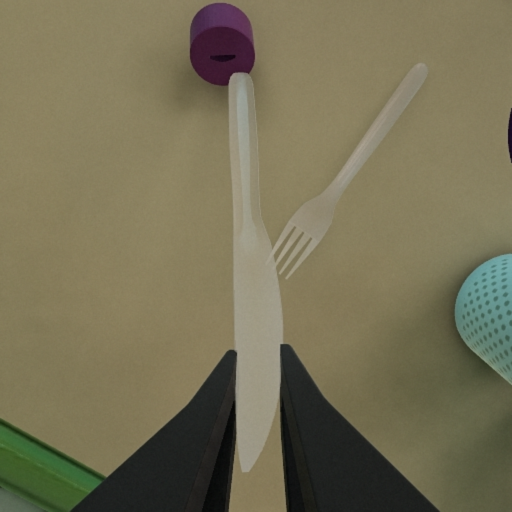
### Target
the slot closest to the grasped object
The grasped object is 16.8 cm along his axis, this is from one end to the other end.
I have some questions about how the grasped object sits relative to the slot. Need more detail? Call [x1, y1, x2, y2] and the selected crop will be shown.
[190, 40, 300, 150]
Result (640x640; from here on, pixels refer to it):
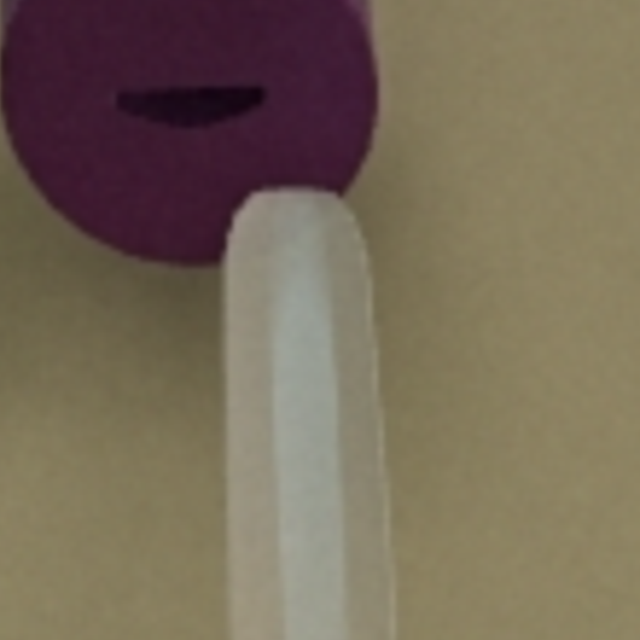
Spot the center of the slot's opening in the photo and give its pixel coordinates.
(190, 108)
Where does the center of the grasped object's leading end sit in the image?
(291, 191)
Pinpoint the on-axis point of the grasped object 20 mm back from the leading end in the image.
(301, 348)
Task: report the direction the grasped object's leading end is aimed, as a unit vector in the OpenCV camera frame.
[-0.06, -0.88, 0.47]
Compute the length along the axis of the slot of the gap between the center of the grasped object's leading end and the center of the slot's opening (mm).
3
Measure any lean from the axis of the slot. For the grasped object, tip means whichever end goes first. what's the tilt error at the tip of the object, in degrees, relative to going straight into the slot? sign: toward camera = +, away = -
-4°
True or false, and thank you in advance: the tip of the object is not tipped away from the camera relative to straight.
False
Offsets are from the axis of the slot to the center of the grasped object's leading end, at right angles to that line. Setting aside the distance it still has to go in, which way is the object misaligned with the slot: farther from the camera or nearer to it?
Farther
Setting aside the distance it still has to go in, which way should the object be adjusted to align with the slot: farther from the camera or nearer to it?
Nearer
